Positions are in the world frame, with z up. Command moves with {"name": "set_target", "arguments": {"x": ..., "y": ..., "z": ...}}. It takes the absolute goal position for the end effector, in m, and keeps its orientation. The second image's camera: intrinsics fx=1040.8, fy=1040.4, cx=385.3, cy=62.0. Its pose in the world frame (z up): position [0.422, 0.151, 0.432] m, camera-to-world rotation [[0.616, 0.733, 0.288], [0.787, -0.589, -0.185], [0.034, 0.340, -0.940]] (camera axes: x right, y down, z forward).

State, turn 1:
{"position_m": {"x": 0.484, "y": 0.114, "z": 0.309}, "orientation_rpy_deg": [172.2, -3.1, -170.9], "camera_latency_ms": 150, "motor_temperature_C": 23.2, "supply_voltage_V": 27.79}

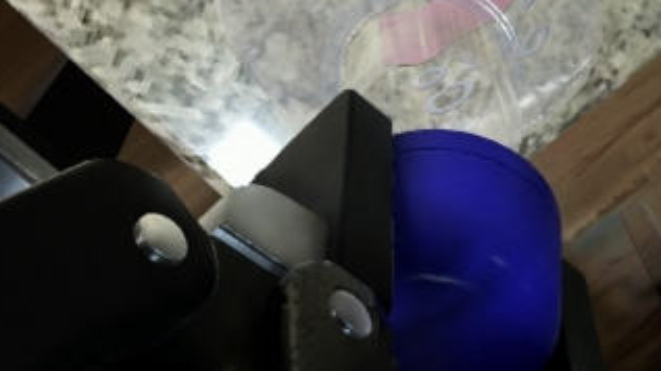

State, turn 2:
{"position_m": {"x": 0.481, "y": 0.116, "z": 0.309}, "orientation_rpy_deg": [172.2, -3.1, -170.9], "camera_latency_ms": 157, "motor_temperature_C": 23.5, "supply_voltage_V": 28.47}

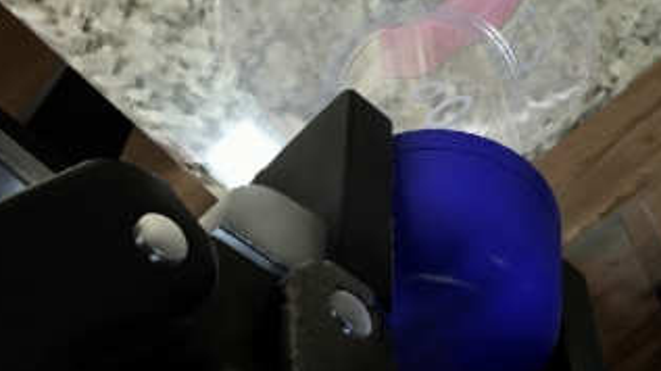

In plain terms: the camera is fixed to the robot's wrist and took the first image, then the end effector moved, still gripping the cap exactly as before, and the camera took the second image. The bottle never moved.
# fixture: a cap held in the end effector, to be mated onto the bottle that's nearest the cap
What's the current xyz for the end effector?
{"x": 0.481, "y": 0.116, "z": 0.309}
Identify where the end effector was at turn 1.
{"x": 0.484, "y": 0.114, "z": 0.309}
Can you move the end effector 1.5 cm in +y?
{"name": "set_target", "arguments": {"x": 0.481, "y": 0.131, "z": 0.309}}
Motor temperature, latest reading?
23.5 C
